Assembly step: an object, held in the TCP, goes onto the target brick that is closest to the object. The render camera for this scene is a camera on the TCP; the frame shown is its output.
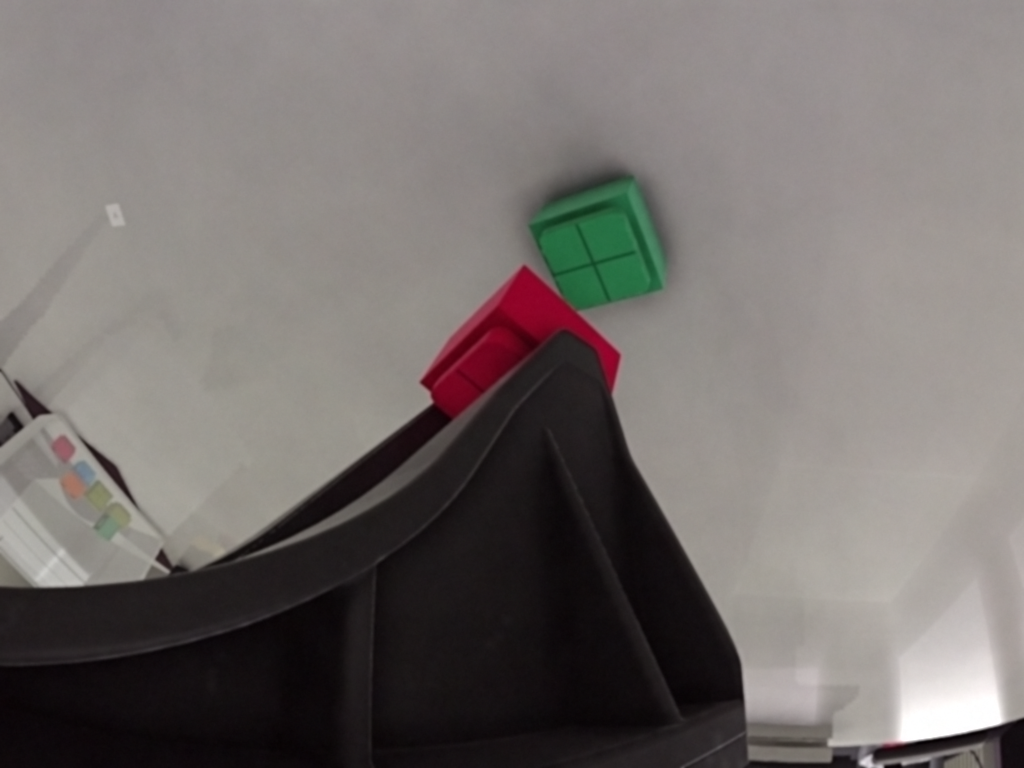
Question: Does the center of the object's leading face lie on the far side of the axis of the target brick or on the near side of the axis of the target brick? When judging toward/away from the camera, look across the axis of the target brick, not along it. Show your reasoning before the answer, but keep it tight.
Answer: Leading end at [531, 345], target brick at [593, 263]
Gap along the axis ≈ 33.6 mm
Pushed straight on, it lands at [562, 283]
Its miss has a component of 30.9 px to the far side
Scale that way ≈ 2.95 px/mm
Offset = 30.9 / 2.95 = 10.5 mm
=> Far side
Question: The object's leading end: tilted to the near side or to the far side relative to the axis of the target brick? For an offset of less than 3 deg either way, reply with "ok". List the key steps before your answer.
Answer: If it were straight, the object would be seen about 38° from end-on
It's seen about 38° from end-on
Its back end leans 38 - 38 = 0°
=> ok
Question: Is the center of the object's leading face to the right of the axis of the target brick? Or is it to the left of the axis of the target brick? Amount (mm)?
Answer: 6.1 mm left
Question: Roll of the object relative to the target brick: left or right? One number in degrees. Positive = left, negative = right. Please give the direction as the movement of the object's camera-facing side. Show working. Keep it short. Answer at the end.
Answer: Across its leading end, its midline runs from [483, 303] to [577, 385]
Matched to the target brick, that would run from [503, 291] to [556, 394]
So it's rolled about 24° left
=> +24
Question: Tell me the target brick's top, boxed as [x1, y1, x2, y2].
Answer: [534, 209, 652, 312]
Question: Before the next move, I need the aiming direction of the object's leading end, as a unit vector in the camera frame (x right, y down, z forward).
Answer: [0.29, -0.61, 0.74]
